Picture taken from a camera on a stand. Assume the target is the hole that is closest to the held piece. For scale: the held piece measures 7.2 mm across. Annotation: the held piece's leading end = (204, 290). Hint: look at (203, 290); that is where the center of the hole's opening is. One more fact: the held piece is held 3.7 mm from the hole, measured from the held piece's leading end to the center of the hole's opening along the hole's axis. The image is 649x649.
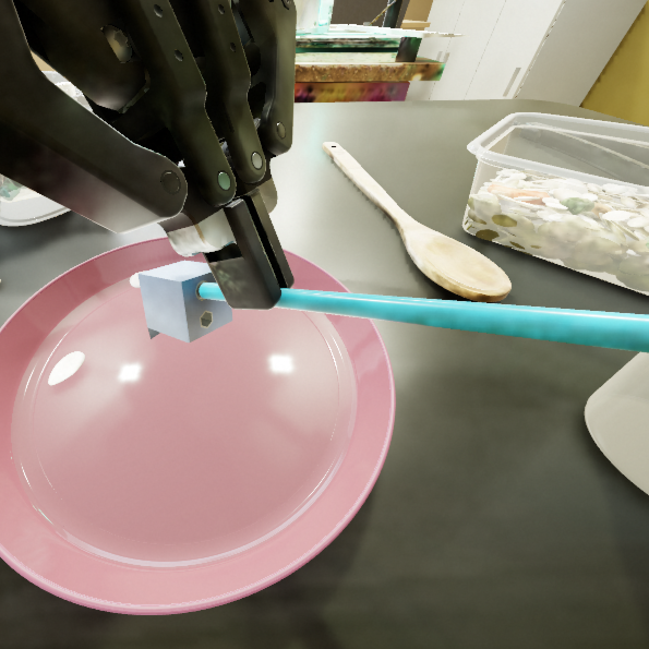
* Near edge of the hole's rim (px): (196, 289)
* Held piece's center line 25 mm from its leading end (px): (247, 294)
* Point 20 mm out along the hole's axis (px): (235, 297)
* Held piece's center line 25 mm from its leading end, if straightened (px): (247, 299)
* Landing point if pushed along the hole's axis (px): (198, 289)
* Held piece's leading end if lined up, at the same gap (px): (208, 291)
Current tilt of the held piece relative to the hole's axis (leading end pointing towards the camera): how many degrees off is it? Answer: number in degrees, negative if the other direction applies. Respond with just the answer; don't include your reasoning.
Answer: -0.9
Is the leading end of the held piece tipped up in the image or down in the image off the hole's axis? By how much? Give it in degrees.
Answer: 4.1° down
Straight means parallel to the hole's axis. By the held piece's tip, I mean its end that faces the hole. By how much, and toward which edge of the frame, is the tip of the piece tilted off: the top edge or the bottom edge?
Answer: 4.1° toward the bottom edge
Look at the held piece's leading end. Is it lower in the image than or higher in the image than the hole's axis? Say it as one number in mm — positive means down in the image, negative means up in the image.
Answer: -0.1
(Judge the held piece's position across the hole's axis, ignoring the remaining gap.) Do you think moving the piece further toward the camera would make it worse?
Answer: Yes
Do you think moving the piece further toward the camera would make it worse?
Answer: Yes
